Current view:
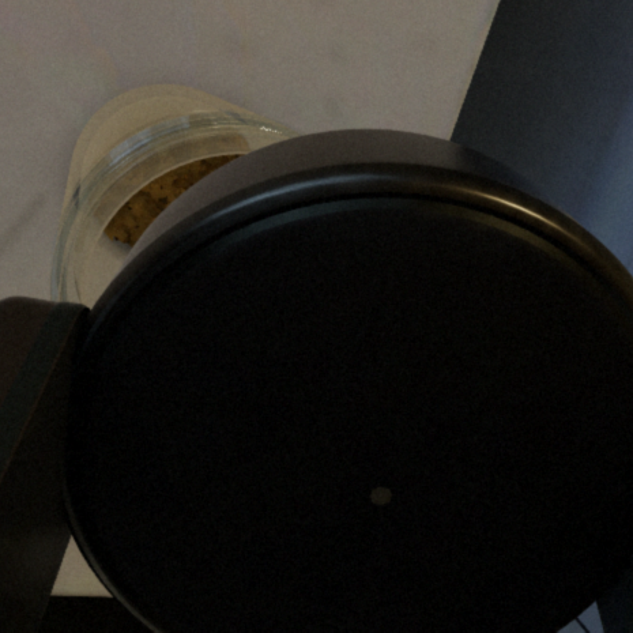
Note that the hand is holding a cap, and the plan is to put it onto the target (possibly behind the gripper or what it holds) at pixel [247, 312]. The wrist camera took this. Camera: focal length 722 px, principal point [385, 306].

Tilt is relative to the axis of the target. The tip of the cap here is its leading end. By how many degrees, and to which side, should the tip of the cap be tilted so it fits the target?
15.9° to the left
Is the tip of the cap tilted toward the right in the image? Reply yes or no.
yes
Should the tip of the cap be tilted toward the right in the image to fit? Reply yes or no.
no
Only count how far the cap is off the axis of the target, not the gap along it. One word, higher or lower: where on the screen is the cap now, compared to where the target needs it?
higher
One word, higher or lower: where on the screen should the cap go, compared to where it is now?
lower
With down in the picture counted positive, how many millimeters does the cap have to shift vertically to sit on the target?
1.6 mm
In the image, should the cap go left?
Yes
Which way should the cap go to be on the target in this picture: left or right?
left
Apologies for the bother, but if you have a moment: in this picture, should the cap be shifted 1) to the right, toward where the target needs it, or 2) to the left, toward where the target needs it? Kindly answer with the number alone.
2
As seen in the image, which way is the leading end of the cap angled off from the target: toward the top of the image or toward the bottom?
top
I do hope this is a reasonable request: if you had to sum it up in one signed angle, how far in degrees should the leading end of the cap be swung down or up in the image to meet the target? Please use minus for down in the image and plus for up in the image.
-2.5°
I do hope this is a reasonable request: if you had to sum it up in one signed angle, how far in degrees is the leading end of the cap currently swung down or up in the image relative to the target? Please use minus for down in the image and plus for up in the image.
+2.5°
